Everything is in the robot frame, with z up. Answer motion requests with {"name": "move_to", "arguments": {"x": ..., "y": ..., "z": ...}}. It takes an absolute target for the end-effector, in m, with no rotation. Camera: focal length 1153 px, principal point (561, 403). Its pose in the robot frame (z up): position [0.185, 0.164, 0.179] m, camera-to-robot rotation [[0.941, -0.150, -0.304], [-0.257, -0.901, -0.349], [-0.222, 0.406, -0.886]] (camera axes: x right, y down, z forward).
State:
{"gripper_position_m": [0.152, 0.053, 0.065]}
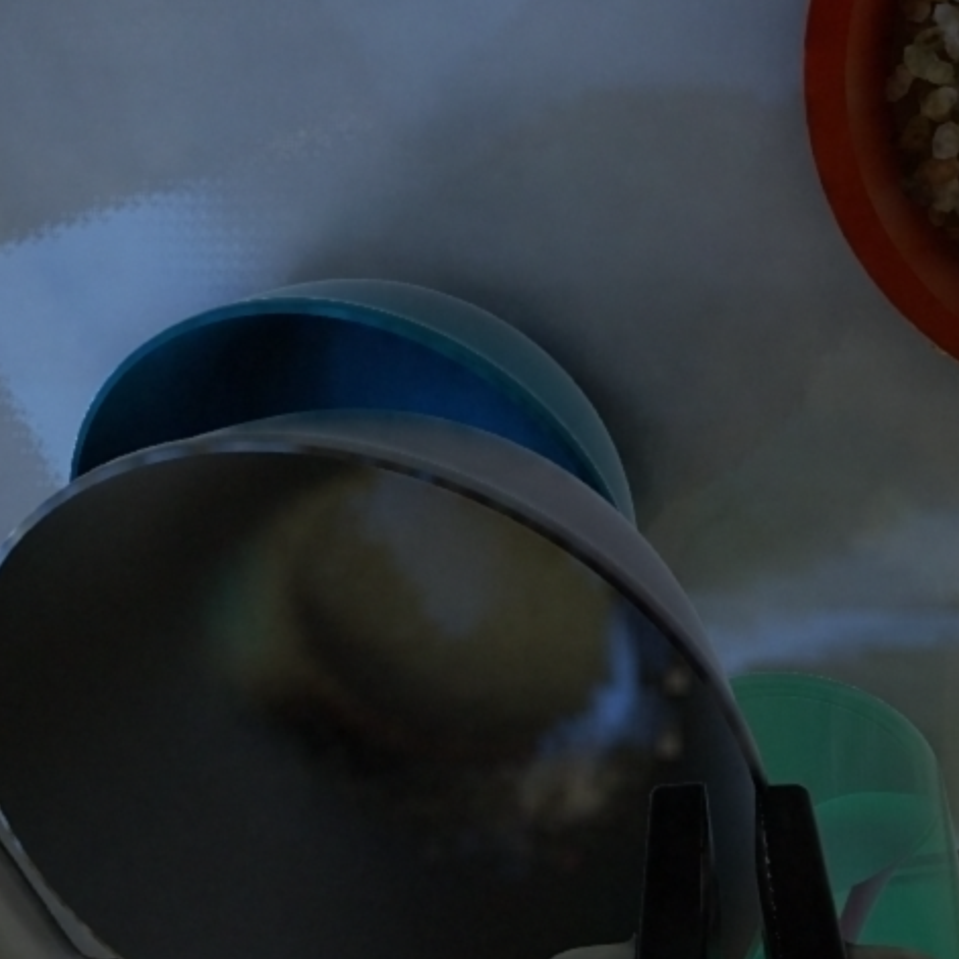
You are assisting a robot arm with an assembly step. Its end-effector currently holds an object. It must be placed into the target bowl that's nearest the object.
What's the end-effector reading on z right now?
0.065 m

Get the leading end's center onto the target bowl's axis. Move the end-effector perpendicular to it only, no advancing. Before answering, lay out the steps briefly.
Now at [0.152, 0.053, 0.065]
Move by [-0.020, 0.007, 0.000]
x: 0.152 - 0.020 = 0.132
y: 0.053 + 0.007 = 0.060
z: 0.065 + 0.000 = 0.065
Final answer: {"name": "move_to", "arguments": {"x": 0.132, "y": 0.060, "z": 0.065}}
